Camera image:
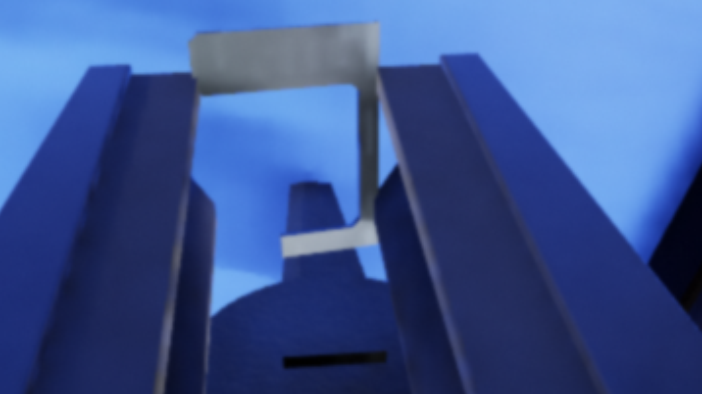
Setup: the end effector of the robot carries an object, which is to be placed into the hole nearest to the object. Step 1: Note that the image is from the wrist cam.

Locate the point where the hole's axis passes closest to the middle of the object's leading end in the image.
[336, 268]
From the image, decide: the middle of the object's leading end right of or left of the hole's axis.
left
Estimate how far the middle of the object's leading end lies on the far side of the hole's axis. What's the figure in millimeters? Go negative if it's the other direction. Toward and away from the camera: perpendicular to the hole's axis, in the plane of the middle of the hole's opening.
4.8
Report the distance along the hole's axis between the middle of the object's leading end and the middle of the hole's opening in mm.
14.8 mm
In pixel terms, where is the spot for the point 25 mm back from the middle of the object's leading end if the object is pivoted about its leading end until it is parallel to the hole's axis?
[330, 63]
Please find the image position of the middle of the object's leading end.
[330, 249]
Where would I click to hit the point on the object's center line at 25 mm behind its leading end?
[325, 59]
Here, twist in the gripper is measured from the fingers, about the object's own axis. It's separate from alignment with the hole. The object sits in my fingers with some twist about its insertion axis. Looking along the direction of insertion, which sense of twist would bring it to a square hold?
Clockwise
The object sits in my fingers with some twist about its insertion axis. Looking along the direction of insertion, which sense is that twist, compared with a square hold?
Counterclockwise
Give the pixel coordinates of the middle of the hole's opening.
[336, 359]
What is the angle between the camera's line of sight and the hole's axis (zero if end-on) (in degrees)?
50 deg
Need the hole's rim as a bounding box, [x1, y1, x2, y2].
[282, 350, 389, 368]
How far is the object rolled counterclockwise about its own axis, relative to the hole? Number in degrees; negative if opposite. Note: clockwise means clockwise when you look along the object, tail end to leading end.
10
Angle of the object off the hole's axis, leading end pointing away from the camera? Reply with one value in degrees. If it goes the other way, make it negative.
-4
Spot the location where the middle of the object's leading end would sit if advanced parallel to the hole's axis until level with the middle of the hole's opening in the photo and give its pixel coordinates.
[330, 337]
